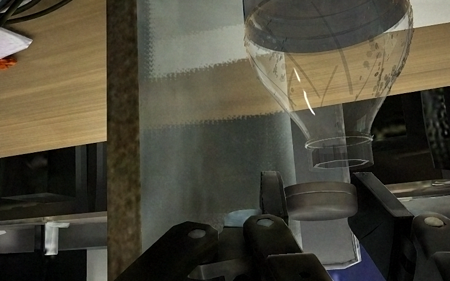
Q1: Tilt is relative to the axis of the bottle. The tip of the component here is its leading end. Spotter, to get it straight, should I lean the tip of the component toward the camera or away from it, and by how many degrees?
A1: Toward the camera, 5.6°
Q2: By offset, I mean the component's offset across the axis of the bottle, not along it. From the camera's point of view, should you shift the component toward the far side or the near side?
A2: The far side
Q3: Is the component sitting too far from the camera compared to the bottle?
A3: No
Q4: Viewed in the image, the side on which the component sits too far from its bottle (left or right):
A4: Left
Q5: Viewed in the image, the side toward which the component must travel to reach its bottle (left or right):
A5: Right
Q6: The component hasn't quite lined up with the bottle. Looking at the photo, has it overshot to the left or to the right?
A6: It has overshot to the left.
